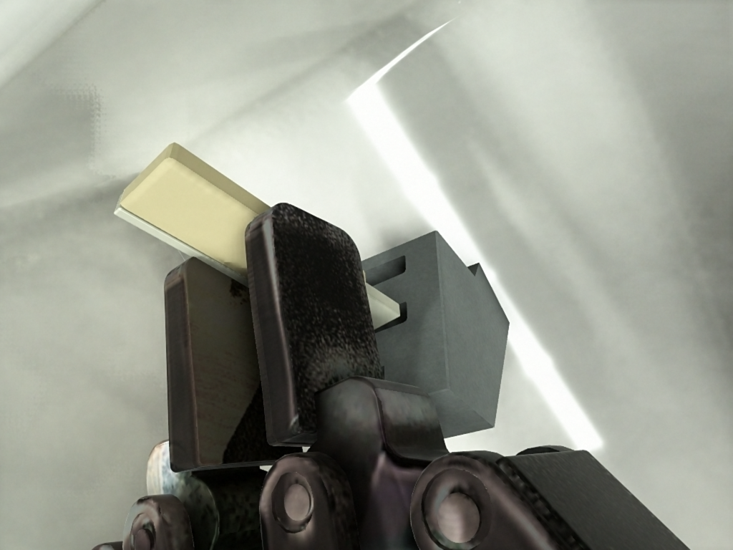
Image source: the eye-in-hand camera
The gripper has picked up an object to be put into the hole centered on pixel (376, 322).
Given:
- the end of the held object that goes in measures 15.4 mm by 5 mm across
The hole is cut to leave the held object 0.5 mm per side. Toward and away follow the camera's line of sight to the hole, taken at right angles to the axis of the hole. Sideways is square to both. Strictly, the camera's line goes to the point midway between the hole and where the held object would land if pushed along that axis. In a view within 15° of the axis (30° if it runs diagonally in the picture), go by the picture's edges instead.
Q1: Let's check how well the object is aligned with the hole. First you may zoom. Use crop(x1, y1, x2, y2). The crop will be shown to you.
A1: crop(150, 90, 500, 440)
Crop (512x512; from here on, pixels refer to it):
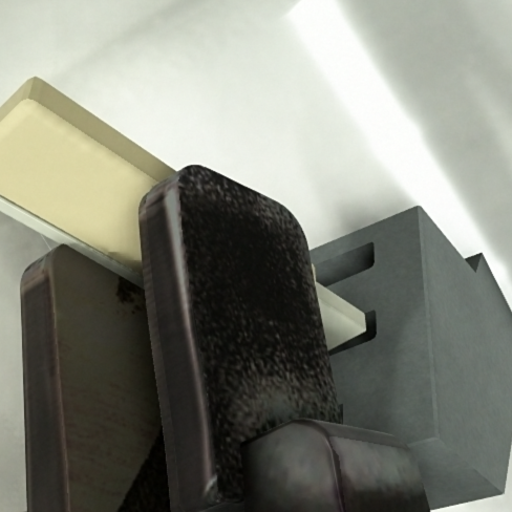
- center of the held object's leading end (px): (334, 339)
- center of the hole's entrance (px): (331, 340)
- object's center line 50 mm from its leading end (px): (34, 156)
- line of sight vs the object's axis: 50 degrees
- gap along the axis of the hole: 7.8 mm

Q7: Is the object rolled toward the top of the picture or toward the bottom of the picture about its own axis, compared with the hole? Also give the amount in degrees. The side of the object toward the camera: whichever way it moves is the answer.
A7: up, 3 degrees

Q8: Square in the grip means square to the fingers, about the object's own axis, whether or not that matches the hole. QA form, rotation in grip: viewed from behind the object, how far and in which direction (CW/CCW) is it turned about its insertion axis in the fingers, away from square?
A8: 3° CCW

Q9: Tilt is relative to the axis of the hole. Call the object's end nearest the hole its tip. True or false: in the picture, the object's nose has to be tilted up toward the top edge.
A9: False

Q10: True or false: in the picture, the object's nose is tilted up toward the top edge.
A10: True

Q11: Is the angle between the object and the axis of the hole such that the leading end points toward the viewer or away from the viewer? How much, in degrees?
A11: toward, 4 degrees

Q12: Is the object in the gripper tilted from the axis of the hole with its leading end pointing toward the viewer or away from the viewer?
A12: toward

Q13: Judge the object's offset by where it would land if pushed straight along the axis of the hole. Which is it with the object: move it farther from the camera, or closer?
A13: Move it farther from the camera, 8.3 mm.
